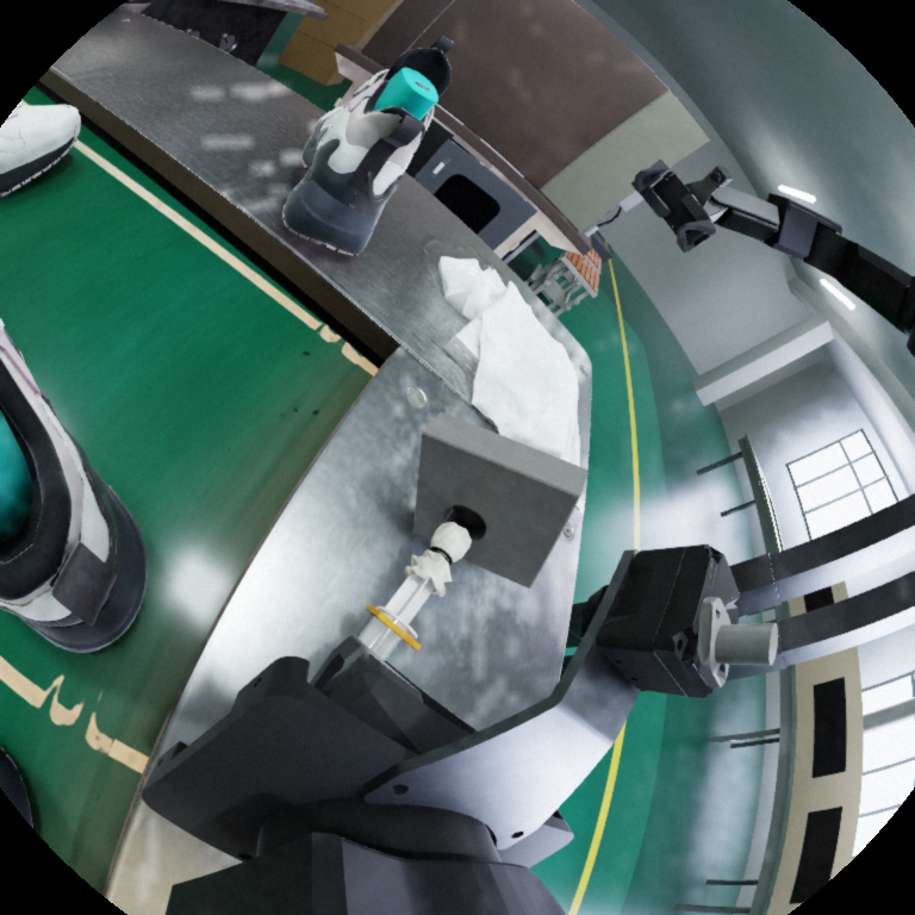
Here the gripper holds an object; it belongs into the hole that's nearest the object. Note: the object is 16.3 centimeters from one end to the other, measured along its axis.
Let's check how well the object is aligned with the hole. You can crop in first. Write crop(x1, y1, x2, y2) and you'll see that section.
crop(320, 480, 500, 660)
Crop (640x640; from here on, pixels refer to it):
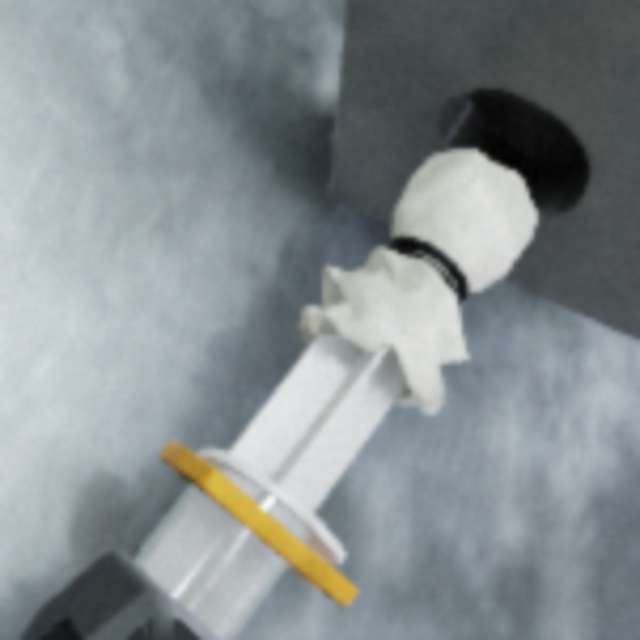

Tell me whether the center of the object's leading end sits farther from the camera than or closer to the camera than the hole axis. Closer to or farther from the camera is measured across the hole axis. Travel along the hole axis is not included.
farther

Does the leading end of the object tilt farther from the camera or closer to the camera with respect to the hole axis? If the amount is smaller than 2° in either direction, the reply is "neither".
closer

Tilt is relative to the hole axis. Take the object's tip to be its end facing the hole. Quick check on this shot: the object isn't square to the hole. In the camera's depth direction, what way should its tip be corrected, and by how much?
Away from the camera, 8°
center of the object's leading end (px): (498, 176)
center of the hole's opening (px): (513, 153)
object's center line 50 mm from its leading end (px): (303, 443)
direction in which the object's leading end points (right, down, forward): [0.51, -0.61, 0.60]
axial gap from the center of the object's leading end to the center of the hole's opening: 3.0 mm
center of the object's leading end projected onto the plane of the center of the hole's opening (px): (506, 163)
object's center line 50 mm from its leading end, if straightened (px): (334, 442)
